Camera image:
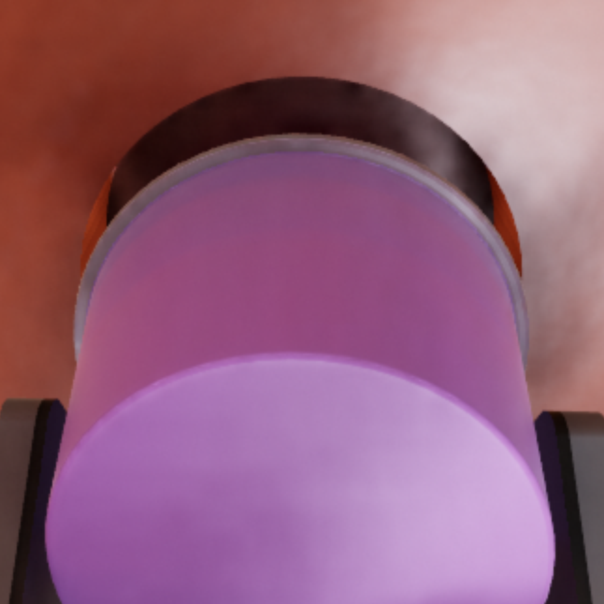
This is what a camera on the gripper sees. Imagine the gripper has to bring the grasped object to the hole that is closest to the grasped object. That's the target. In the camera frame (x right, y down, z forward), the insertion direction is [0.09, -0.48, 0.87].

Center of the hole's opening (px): (295,296)
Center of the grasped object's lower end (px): (295,348)
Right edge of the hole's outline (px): (520,297)
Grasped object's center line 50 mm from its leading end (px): (292,555)
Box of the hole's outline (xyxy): [81, 76, 520, 469]
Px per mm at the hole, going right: 5.6
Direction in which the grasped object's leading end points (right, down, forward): [0.10, -0.47, 0.88]
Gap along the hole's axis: 11.0 mm
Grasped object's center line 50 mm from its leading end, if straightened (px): (293,560)
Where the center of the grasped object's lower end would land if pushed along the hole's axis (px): (295,317)

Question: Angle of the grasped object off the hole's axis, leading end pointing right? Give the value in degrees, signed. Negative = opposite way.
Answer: 0.2

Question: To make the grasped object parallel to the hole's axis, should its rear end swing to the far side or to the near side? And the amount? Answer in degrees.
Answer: Far side, 0.9°

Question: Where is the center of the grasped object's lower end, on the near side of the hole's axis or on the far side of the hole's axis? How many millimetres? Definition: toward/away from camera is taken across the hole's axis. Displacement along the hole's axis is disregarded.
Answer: Far side, 4.3 mm
